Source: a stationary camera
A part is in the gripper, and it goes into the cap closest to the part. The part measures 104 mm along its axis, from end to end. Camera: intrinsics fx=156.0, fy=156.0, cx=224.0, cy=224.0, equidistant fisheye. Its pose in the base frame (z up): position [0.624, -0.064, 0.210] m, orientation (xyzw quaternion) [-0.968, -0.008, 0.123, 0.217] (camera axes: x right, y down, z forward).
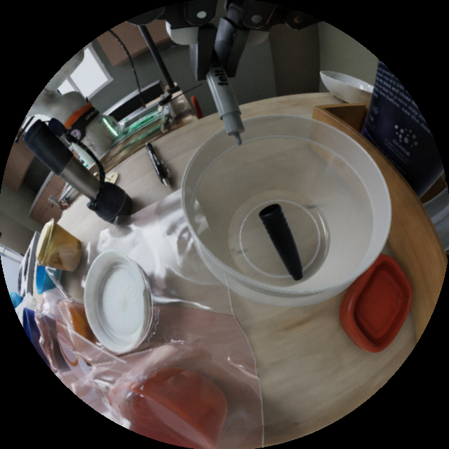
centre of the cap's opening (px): (269, 209)
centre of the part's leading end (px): (240, 145)
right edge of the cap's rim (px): (278, 204)
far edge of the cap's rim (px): (267, 206)
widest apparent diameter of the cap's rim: 21 px
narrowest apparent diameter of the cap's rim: 7 px
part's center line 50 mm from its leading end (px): (214, 71)
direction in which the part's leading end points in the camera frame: [0.27, 0.93, 0.25]
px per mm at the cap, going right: 1.9
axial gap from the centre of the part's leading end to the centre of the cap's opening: 35.1 mm
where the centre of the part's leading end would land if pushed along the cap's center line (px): (272, 204)
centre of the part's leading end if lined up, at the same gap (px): (234, 147)
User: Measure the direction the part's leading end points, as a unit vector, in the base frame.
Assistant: [0.16, -0.72, -0.68]
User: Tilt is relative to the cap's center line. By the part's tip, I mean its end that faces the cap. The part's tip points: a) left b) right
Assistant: a
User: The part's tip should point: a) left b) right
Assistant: b
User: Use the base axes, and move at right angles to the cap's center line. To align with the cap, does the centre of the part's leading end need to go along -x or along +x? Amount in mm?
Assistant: -x, 2.2 mm
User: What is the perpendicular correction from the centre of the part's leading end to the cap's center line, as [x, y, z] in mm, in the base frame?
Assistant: [-2.2, -4.1, 2.2]
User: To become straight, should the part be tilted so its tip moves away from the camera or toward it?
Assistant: It should be tilted so its tip moves away from the camera.
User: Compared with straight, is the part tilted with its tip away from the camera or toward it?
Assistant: It's tilted with its tip toward the camera.
